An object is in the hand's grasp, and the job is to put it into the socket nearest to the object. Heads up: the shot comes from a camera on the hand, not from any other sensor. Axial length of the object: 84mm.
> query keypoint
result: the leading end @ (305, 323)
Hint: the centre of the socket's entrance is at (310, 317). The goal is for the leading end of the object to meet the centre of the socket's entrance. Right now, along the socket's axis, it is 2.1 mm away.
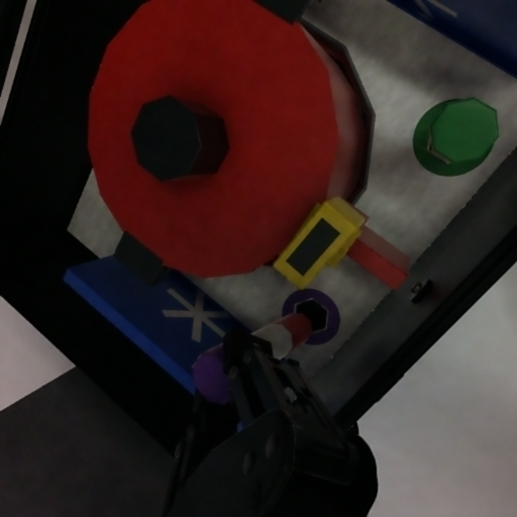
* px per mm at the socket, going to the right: 1.8
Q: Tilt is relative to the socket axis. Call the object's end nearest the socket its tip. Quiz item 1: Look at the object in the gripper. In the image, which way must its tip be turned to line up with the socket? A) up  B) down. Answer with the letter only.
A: A
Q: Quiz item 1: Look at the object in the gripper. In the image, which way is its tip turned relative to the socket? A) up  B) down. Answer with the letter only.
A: B
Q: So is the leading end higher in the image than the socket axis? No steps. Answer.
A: no
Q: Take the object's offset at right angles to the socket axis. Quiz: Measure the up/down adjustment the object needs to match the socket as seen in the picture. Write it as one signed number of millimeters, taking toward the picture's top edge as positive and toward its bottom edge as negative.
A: +3.1 mm
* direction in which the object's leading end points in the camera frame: [0.52, -0.11, 0.85]
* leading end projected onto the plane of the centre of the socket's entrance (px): (306, 321)
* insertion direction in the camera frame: [0.37, -0.22, 0.90]
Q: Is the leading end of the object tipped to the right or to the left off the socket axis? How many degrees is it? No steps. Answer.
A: right, 10°
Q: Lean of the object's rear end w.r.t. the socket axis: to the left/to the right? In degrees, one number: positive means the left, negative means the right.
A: 10
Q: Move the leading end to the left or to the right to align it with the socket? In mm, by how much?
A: right, 2.1 mm
